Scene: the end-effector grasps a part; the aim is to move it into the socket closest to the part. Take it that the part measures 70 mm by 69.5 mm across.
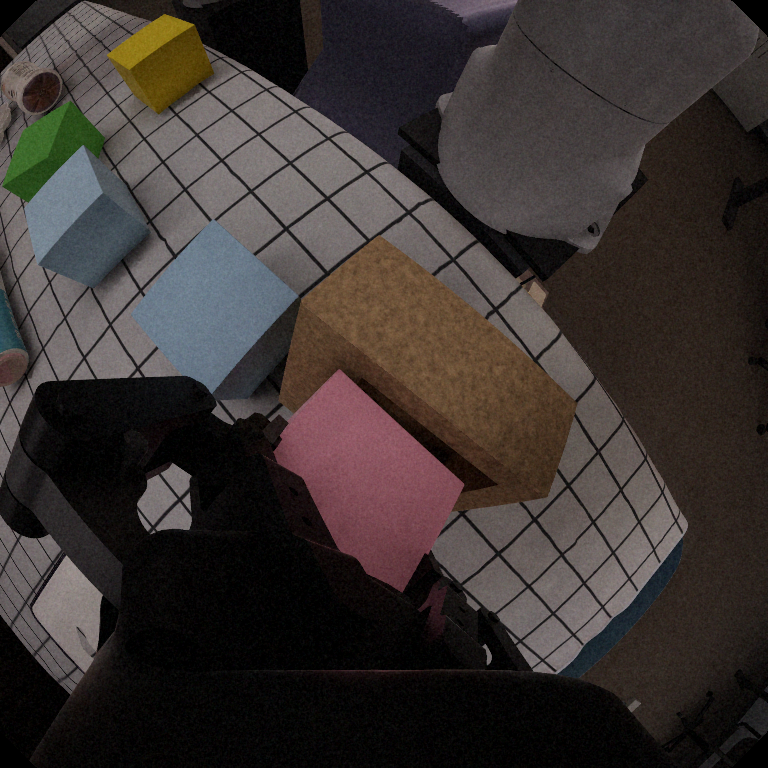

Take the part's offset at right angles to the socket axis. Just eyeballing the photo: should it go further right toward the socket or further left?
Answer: It should go further right.
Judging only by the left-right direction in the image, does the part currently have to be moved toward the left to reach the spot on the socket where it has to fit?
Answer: No
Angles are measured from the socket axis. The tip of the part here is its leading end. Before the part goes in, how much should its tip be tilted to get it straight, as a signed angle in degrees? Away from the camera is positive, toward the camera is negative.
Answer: -5°
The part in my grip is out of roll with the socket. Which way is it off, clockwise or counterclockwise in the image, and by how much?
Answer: Clockwise, by 8°.
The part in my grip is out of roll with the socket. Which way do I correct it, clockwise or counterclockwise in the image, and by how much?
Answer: Counterclockwise, by 8°.
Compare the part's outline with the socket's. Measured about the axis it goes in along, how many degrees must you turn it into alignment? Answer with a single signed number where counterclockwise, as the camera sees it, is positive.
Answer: +8 degrees
